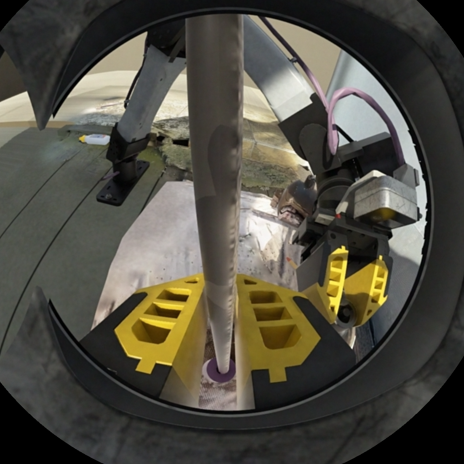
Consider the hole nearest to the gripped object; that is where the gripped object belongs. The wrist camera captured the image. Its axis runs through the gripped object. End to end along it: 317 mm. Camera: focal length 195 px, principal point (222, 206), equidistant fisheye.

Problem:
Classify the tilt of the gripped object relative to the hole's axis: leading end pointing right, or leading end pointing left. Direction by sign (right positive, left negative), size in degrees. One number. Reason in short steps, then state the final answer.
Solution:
Leading end at (223, 369)
50 mm back along its center line: (223, 361)
If it were straight, that would be at (234, 367)
The difference has a component of 10.7 px left
At about 1.01 px/mm, that's 10.7 / 1.01 = 10.6 mm
Its rear end leans asin(10.6 / 50) = 12° that way, so its leading end points right
Answer: +12

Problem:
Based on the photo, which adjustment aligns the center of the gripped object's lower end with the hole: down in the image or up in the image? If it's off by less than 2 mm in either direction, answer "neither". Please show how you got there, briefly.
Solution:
Leading end at (223, 369), hole at (221, 369)
Gap along the axis ≈ 1.5 mm
Pushed straight in, it lands at (223, 369)
Its miss has a component of 0.1 px down in the image
Scale that way ≈ 0.75 px/mm
Offset = 0.1 / 0.75 = 0.1 mm
Answer: neither

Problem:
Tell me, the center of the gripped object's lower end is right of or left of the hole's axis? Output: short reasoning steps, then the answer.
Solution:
Leading end at (223, 369), hole at (221, 369)
Gap along the axis ≈ 1.5 mm
Pushed straight in, it lands at (223, 369)
Its miss has a component of 1.5 px right
Scale that way ≈ 0.83 px/mm
Offset = 1.5 / 0.83 = 1.8 mm
Answer: Right

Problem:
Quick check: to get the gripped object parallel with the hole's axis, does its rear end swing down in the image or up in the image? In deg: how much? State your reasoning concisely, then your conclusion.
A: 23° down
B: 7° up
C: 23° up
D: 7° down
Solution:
Leading end at (223, 369)
50 mm back along its center line: (223, 361)
If it were straight, that would be at (234, 367)
The difference has a component of 5.6 px up in the image
At about 0.93 px/mm, that's 5.6 / 0.93 = 6.0 mm
Its rear end leans asin(6.0 / 50) = 7° that way, so its leading end points down in the image
Answer: D

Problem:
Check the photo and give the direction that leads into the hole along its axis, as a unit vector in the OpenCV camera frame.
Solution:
[-0.21, 0.75, 0.63]

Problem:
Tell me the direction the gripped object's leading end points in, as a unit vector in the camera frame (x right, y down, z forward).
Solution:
[0.00, 0.84, 0.54]

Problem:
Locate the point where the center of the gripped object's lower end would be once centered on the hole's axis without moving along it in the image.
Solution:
(221, 369)
